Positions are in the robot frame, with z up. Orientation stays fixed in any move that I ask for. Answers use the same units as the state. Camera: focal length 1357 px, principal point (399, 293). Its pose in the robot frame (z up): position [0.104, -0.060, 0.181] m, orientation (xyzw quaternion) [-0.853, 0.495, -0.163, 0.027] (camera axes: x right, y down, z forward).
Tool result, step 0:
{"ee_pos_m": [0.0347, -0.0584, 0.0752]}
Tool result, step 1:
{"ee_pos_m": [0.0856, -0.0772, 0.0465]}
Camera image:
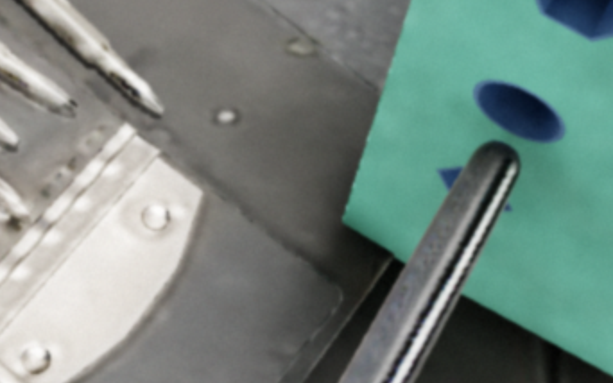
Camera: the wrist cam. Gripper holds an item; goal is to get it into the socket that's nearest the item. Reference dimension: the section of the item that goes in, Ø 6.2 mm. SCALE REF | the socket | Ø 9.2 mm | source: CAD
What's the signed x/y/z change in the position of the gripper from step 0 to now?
[0.0509, -0.0188, -0.0287]
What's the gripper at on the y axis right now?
-0.0772 m
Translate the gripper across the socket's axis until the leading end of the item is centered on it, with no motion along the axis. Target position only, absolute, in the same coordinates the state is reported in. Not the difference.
[0.0856, -0.0761, 0.0505]
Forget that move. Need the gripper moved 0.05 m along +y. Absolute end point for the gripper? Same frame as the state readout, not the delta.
[0.0856, -0.0272, 0.0465]
